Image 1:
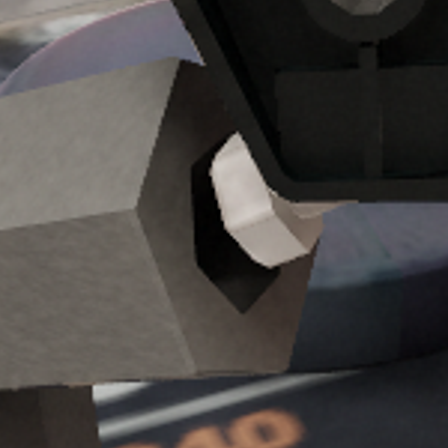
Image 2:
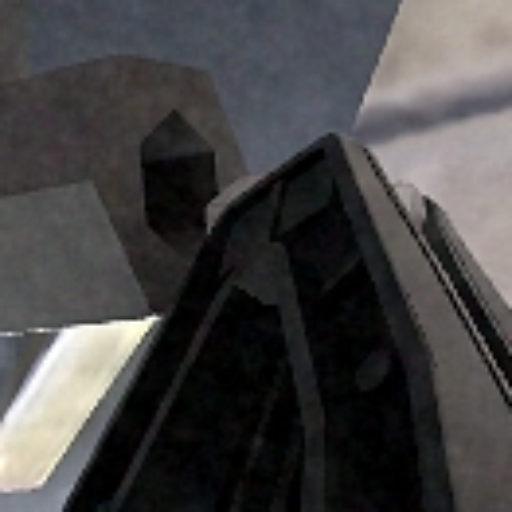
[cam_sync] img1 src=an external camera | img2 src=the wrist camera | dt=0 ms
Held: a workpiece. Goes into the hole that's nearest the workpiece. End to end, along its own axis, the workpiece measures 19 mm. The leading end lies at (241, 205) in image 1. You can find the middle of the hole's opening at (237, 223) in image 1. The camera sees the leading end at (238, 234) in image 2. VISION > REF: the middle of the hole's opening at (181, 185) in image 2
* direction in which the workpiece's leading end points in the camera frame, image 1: [-0.84, 0.24, 0.49]
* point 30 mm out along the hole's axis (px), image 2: (501, 130)
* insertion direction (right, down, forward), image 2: [-0.88, 0.13, 0.46]
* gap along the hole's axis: 3.9 mm
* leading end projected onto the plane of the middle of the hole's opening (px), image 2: (201, 240)
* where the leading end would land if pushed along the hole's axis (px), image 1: (197, 212)
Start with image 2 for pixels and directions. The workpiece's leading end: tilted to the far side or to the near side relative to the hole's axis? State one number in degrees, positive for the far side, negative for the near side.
15
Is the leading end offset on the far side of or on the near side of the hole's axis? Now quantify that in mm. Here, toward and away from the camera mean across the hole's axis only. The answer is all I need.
far side, 1.8 mm
